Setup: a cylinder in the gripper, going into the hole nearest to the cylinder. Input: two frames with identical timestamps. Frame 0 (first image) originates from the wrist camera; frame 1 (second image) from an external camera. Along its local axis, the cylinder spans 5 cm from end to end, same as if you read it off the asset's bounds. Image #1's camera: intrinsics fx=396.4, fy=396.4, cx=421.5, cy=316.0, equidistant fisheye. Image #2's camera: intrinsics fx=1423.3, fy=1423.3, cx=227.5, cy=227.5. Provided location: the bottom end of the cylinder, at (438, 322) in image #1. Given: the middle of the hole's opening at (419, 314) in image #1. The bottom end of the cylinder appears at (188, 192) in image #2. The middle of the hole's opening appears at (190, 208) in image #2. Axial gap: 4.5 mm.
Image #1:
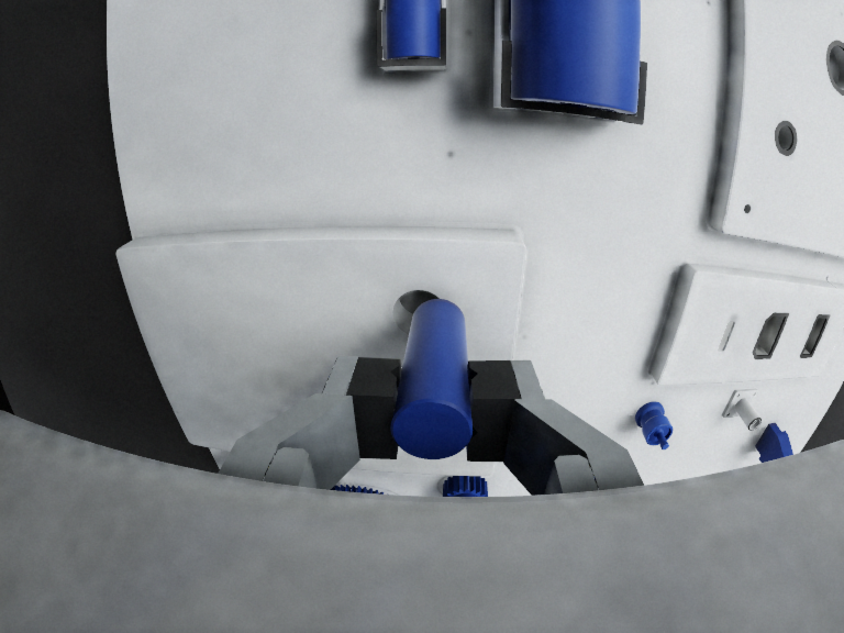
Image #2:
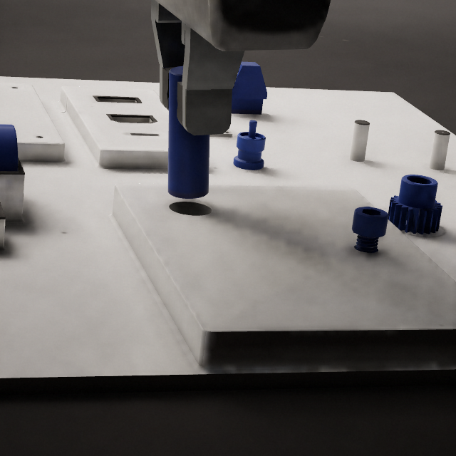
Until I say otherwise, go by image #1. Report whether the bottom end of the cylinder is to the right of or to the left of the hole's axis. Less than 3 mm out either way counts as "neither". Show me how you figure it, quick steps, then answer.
Leading end at (438, 322), hole at (419, 314)
Gap along the axis ≈ 4.5 mm
Pushed straight in, it lands at (439, 315)
Its miss has a component of 19.6 px to the right
Scale that way ≈ 3.17 px/mm
Offset = 19.6 / 3.17 = 6.2 mm
Answer: Right
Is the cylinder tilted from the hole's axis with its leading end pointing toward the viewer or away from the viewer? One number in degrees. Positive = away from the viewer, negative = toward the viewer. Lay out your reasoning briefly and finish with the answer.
If it were straight, the cylinder would be seen about 31° from end-on
It's seen about 26° from end-on
Its back end leans 31 - 26 = 5° toward the viewer, so its leading end points away from the viewer
Answer: 5
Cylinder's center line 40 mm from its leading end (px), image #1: (433, 403)
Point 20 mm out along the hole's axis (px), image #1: (413, 350)
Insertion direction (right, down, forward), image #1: [0.07, -0.49, 0.87]
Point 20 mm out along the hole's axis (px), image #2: (195, 160)
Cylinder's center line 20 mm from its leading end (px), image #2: (188, 144)
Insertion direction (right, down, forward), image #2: [-0.11, 0.94, 0.32]
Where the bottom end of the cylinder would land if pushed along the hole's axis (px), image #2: (187, 203)
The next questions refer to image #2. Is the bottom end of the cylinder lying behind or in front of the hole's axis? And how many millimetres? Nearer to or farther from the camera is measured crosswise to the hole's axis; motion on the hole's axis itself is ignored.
Behind, 6.0 mm
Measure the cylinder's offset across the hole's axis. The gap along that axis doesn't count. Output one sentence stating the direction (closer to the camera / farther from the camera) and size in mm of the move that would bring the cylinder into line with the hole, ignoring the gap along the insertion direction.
Move it 6.0 mm closer to the camera.
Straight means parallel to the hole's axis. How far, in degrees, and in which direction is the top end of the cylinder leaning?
5° to the left
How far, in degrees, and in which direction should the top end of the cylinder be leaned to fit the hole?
5° to the right
